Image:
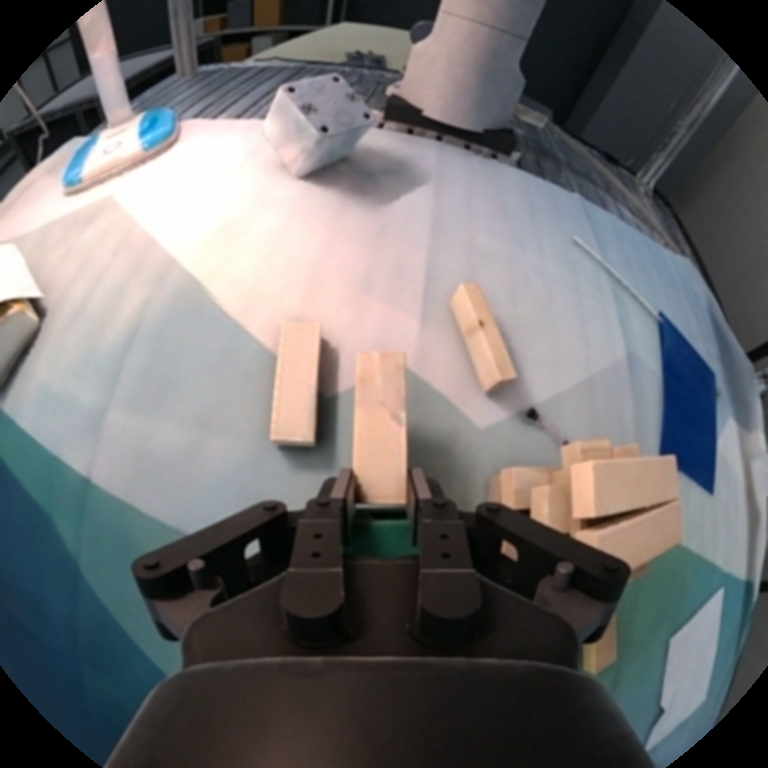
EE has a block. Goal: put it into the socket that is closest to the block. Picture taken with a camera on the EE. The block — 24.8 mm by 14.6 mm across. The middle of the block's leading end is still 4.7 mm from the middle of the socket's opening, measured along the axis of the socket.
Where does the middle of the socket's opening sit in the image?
(399,515)
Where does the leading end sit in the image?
(380,504)
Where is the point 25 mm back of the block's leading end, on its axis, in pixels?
(381,452)
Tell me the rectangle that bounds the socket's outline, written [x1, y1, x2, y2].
[369, 510, 431, 520]
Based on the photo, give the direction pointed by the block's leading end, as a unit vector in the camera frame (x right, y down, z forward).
[-0.01, 0.94, -0.35]
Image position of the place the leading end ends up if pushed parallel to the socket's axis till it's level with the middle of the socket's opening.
(380,513)
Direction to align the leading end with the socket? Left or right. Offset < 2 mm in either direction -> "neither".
right
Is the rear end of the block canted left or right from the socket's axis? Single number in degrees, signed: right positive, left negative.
-1.1
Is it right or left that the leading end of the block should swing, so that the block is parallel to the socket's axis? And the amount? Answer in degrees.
left, 1.1 deg
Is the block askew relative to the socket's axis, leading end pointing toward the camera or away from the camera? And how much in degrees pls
toward, 11.4 deg
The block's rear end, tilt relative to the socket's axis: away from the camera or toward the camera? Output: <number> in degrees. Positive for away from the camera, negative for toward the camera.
11.4
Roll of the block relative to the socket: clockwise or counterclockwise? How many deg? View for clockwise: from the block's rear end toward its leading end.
clockwise, 13.3 deg
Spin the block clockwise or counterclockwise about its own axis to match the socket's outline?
counterclockwise
